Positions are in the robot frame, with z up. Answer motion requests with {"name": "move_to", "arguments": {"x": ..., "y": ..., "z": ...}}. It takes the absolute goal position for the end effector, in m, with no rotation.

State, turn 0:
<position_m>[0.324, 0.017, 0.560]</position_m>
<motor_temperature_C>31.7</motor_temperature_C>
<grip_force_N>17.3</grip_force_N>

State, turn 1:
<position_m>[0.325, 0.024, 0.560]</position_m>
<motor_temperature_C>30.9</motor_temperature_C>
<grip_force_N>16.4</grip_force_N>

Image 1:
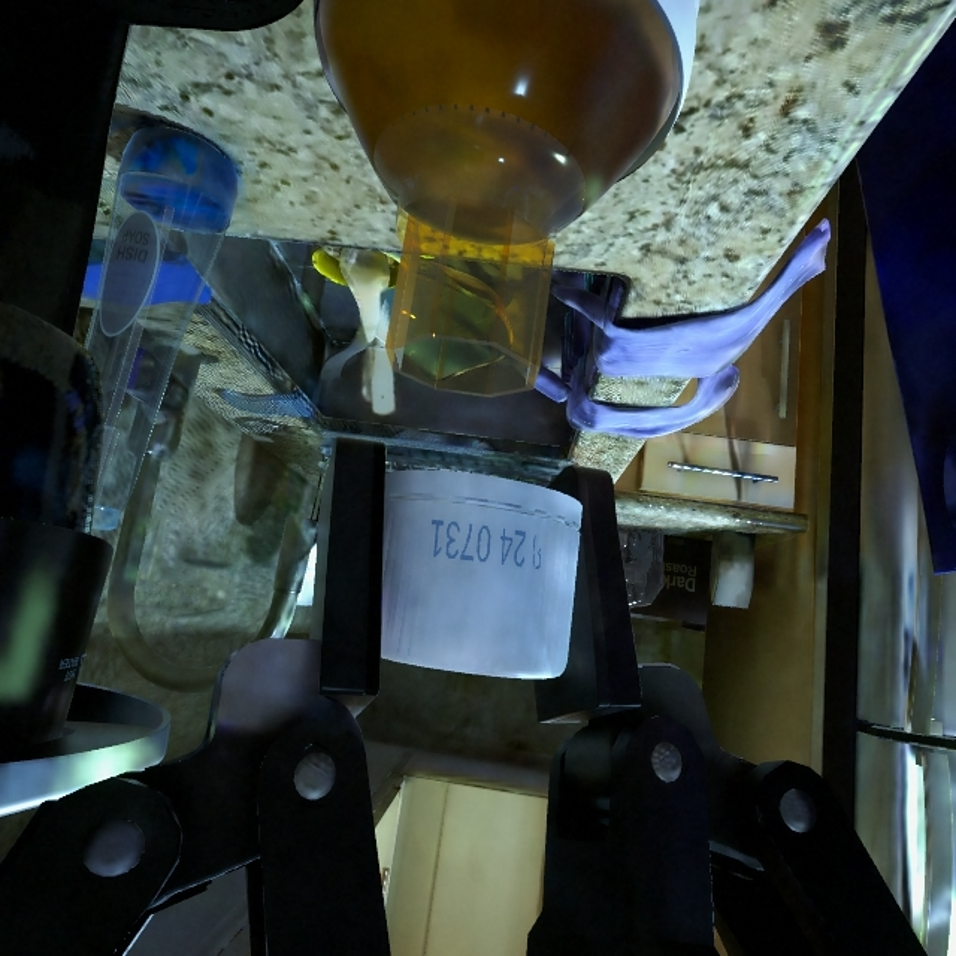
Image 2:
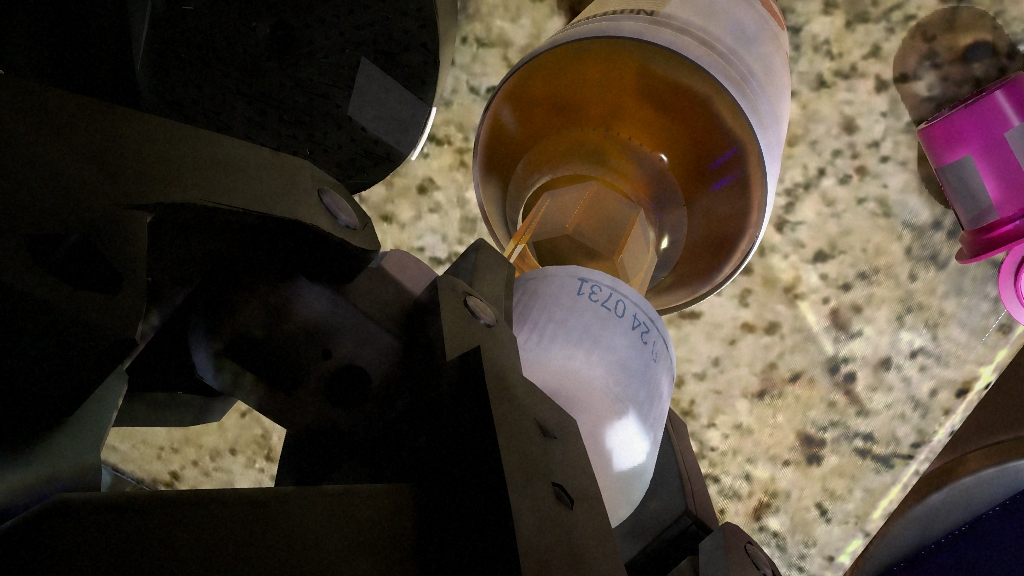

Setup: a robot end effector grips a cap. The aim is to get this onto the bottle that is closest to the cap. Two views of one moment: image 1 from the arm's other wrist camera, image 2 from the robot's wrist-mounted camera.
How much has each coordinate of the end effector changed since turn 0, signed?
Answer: [0.001, 0.007, 0.000]

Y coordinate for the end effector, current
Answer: 0.024 m

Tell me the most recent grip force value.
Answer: 16.4 N

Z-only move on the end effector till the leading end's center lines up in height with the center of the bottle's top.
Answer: {"name": "move_to", "arguments": {"x": 0.325, "y": 0.024, "z": 0.540}}
